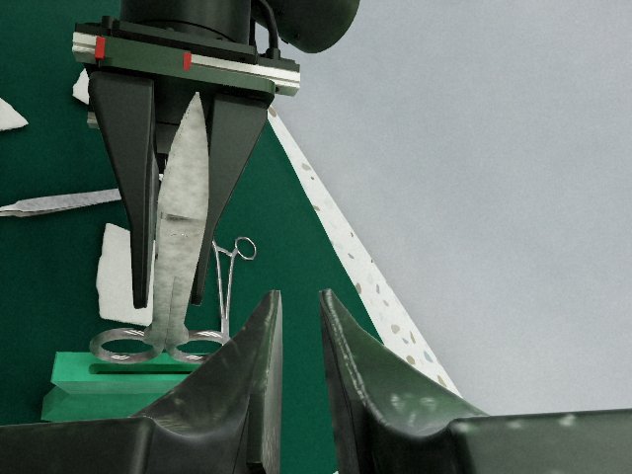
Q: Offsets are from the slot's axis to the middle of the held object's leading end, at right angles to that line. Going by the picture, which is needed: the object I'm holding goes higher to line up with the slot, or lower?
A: lower

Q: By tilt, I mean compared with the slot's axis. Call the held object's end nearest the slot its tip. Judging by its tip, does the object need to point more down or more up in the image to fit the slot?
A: up

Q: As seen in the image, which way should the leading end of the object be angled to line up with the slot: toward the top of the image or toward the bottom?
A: top

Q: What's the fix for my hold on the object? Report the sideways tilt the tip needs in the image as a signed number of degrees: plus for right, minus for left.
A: 3°

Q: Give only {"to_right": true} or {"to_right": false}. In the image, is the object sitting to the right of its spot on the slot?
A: {"to_right": true}
